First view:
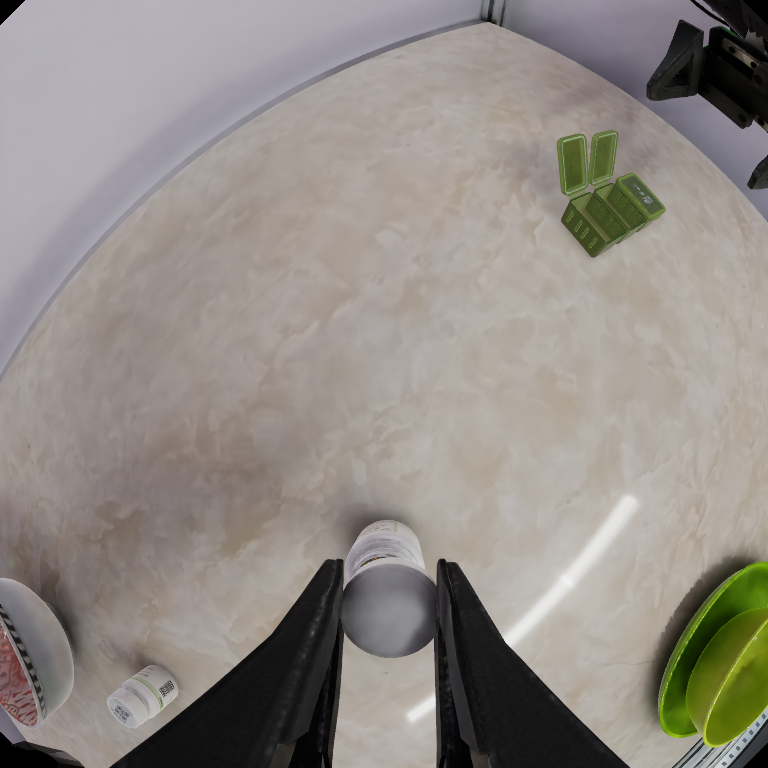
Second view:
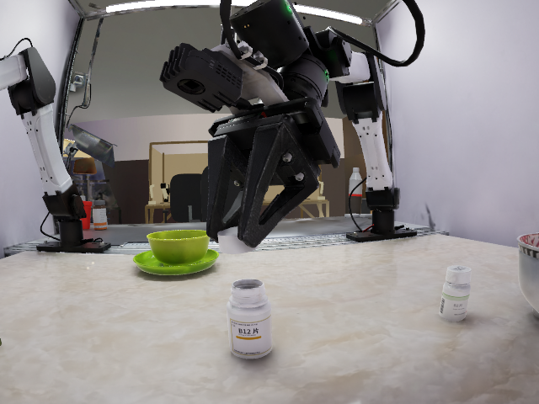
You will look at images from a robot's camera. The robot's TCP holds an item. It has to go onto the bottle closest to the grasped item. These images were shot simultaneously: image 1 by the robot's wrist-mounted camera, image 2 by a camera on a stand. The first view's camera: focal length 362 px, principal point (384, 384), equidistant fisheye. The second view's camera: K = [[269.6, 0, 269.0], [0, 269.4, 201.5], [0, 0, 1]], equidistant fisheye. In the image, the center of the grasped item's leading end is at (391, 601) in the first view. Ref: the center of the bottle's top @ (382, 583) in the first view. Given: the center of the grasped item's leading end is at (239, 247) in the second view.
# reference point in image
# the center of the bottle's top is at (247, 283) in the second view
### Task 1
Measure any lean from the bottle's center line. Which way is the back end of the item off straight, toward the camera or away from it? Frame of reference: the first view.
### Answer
Toward the camera, by 7°.

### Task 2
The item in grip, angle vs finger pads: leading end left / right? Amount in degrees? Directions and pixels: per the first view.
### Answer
0°

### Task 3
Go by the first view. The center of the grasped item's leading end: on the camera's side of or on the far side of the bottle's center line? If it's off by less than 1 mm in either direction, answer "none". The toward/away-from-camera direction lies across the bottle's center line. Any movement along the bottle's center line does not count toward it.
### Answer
Camera's side

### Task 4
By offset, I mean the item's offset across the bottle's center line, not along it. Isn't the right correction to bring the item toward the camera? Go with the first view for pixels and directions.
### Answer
No
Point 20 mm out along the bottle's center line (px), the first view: (380, 602)
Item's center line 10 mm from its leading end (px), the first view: (390, 610)
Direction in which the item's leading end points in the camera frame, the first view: [0.03, 0.34, 0.94]
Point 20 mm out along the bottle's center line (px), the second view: (246, 257)
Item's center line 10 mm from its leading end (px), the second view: (237, 234)
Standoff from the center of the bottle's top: 27.4 mm
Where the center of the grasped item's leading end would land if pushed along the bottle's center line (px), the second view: (241, 283)
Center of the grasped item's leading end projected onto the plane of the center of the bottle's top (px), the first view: (392, 576)
